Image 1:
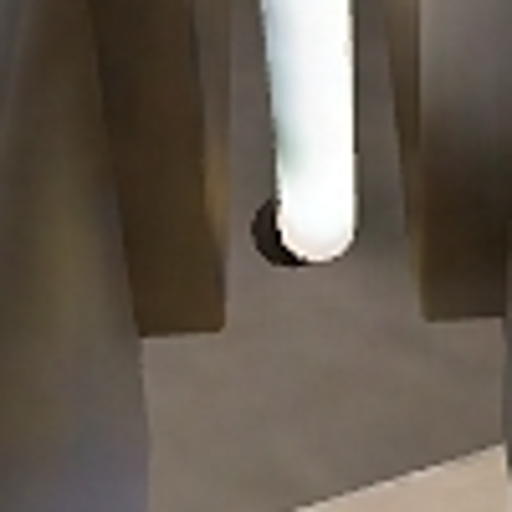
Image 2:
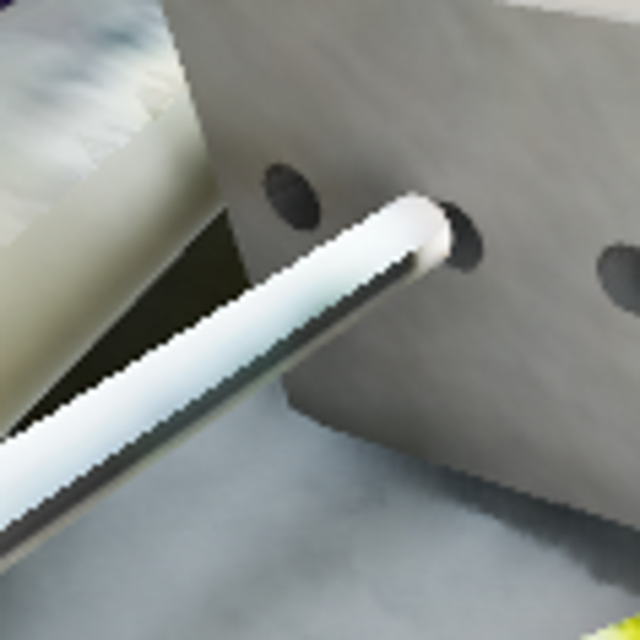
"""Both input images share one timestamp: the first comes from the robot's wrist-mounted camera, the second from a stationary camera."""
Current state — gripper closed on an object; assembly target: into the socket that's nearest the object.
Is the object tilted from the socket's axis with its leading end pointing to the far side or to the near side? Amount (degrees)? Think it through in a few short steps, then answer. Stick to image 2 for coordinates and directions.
Leading end at [426, 226]
30 mm back along its center line: [235, 352]
If it were straight, that would be at [230, 358]
The difference has a component of 6.9 px to the near side
At about 5.62 px/mm, that's 6.9 / 5.62 = 1.2 mm
Its tail end leans asin(1.2 / 30) = 2° that way, so its leading end points to the far side
Answer: far side, 2°

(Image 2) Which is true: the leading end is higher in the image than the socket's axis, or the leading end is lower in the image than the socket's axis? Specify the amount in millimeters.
higher, 2.4 mm

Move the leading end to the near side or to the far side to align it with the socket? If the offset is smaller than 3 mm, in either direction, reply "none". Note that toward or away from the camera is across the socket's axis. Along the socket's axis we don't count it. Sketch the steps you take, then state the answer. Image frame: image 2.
Image 2: leading end at [426, 226], socket at [452, 236]
Image 1: leading end at [317, 228], socket at [292, 229]
Let g be the gap along the axis, d the offset away from image 2's camera, and s the offset downward in image 2
s ≈ -2.4 mm
In image 2 it looks 1.6 mm out along the axis: 0.75 g + 0.67 d + 0.01 s = 1.6
In image 1 it looks 2.7 mm across the axis (right is positive): 0.65 d - 0.76 s = 2.7
Solving: g = 1.0 mm, d = 1.3 mm
Answer: none
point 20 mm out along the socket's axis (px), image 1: [287, 121]
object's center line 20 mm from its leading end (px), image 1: [311, 125]
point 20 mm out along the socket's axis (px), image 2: [331, 320]
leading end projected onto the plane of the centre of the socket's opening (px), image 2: [432, 222]
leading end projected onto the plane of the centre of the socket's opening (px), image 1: [318, 232]

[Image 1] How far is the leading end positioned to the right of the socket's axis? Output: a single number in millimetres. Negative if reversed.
2.7

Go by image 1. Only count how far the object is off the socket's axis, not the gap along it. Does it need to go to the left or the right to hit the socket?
left
